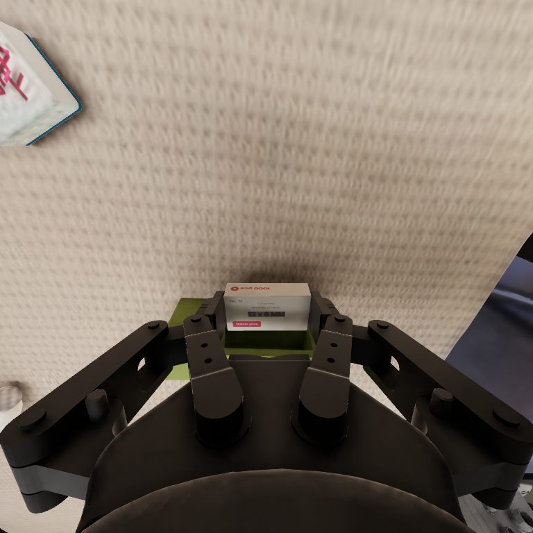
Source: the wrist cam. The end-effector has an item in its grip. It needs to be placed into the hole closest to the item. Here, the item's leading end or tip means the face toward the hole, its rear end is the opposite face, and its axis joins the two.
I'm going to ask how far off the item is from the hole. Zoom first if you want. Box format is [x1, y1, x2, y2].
[210, 230, 380, 400]
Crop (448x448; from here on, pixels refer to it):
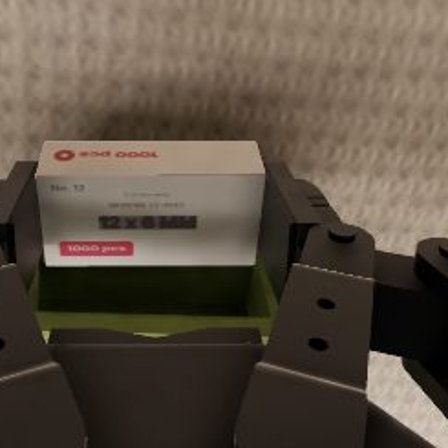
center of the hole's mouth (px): [149, 283]
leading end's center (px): [150, 246]
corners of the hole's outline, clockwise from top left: [38, 251], [255, 259], [271, 317], [26, 311]
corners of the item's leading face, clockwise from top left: [53, 228], [246, 227], [255, 266], [45, 267]
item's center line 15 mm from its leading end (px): [150, 203]
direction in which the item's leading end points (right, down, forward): [0.00, 0.87, 0.49]
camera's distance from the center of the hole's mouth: 16.0 cm
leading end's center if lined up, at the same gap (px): [150, 274]
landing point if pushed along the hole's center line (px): [149, 255]

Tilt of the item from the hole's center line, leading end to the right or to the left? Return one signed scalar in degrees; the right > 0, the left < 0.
4

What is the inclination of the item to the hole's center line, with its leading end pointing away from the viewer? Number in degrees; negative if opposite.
1

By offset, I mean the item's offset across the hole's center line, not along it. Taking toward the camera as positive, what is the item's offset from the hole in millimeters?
-10.2 mm

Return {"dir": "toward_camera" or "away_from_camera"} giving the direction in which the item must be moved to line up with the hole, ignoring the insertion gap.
{"dir": "toward_camera"}
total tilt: 4 deg
